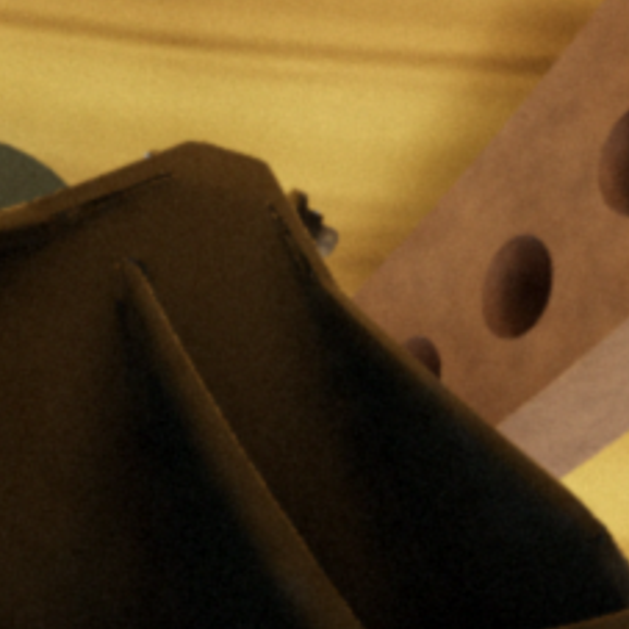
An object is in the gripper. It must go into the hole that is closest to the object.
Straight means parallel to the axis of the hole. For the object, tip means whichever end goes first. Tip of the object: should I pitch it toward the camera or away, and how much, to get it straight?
Away, 7°
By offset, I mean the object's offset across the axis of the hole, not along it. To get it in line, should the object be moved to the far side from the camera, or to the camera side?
To the camera side, 5.4 mm.
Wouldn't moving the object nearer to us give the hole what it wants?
Yes
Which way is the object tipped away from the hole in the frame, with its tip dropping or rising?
dropping
